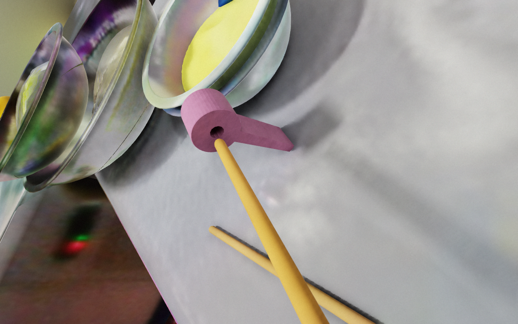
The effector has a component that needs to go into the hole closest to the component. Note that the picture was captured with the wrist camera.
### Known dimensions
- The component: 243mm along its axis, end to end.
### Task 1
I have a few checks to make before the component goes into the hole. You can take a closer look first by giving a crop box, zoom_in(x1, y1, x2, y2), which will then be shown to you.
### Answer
zoom_in(170, 80, 270, 180)
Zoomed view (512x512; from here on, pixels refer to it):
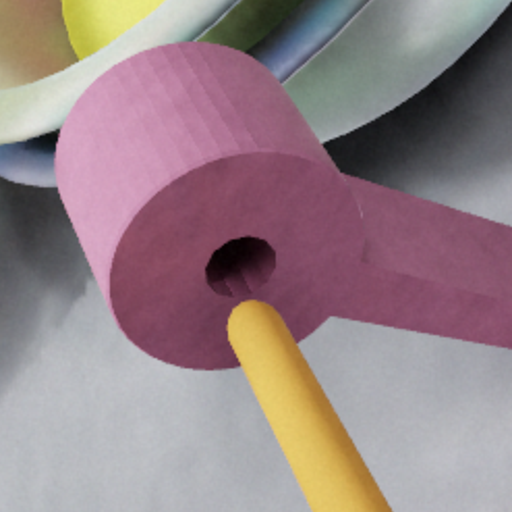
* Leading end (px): [250, 319]
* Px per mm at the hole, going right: 8.3
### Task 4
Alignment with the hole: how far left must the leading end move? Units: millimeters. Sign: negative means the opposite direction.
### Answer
-2.0
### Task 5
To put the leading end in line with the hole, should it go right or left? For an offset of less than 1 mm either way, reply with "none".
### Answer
Right
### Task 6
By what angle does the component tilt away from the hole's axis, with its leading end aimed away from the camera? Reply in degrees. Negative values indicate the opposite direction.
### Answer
9
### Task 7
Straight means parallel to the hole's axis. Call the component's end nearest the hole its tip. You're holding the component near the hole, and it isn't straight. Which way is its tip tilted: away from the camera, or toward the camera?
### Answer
away
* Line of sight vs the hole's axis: 41 degrees
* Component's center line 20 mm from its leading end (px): [300, 413]
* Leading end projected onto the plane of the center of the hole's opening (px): [227, 277]
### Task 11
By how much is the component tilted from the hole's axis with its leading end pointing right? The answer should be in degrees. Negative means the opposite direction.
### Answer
0
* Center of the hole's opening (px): [241, 267]
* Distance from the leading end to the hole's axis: 2.0 mm
